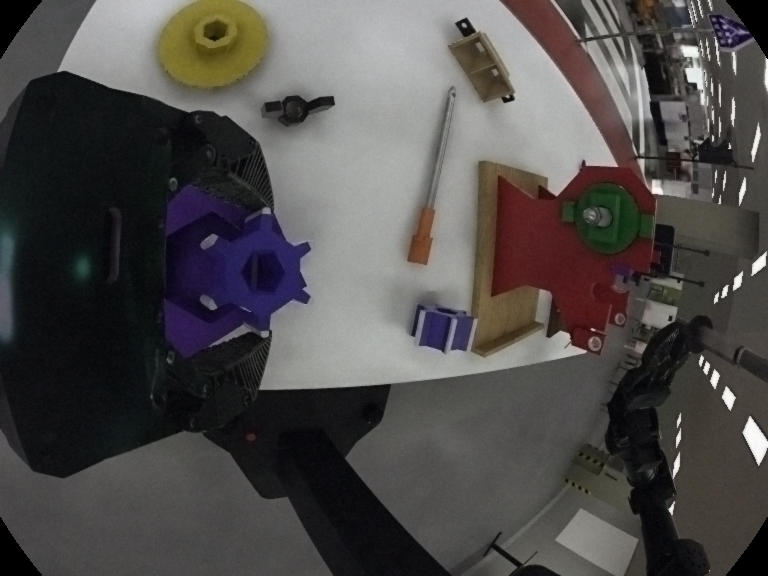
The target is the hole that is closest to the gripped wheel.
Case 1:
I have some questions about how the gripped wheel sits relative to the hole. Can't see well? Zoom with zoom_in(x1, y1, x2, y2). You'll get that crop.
zoom_in(90, 100, 360, 370)
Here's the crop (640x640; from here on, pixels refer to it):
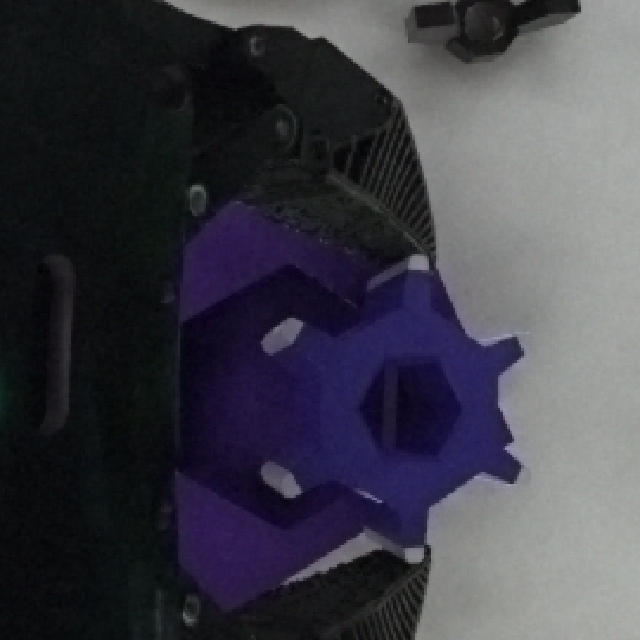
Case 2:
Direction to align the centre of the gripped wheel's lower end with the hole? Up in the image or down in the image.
up
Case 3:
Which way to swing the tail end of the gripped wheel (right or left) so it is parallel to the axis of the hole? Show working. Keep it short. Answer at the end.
Leading end at [371, 408]
30 mm back along its center line: [404, 408]
If it were straight, that would be at [390, 430]
The difference has a component of 16.7 px right
At about 4.07 px/mm, that's 16.7 / 4.07 = 4.1 mm
Its tail end leans asin(4.1 / 30) = 8° that way, so its leading end points left
Final answer: left
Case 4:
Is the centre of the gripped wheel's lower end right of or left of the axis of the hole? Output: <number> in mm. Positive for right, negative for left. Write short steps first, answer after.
Leading end at [371, 408], hole at [284, 400]
Gap along the axis ≈ 9.4 mm
Pushed straight in, it lands at [366, 402]
Its miss has a component of 81.2 px right
Scale that way ≈ 3.42 px/mm
Offset = 81.2 / 3.42 = 23.7 mm
Final answer: 23.7
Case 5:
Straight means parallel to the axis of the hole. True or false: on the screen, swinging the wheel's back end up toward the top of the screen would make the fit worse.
True
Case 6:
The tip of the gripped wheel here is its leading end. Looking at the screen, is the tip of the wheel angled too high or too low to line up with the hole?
Too low
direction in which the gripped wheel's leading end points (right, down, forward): [-0.66, -0.05, 0.75]
